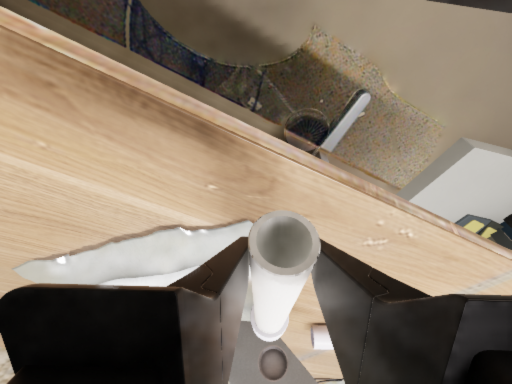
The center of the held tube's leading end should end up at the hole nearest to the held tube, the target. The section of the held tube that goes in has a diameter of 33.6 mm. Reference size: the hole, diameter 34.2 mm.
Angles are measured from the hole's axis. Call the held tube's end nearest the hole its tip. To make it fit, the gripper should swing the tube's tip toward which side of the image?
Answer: Right
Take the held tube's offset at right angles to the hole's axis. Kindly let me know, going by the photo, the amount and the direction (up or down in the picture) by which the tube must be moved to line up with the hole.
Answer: Down, 12 mm
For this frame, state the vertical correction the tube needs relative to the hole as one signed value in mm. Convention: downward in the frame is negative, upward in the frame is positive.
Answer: -12 mm
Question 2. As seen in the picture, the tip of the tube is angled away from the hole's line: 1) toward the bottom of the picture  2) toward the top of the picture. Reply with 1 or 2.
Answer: 2
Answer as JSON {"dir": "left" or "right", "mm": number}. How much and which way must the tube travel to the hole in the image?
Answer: {"dir": "left", "mm": 2}
